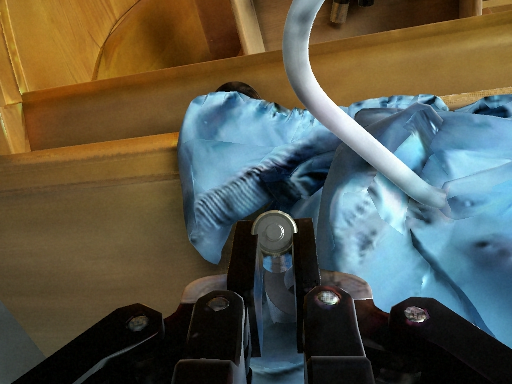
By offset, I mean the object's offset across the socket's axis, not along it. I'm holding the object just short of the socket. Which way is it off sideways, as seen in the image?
Left.
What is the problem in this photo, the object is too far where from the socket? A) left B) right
A
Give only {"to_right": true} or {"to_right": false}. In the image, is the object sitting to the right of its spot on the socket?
{"to_right": false}
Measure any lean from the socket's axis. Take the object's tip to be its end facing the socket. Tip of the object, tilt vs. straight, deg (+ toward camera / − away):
-14°
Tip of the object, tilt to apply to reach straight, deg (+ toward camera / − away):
14°
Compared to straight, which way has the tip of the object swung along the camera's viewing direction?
Away from the camera
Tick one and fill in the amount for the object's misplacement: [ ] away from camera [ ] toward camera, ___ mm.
Toward camera, 1.1 mm
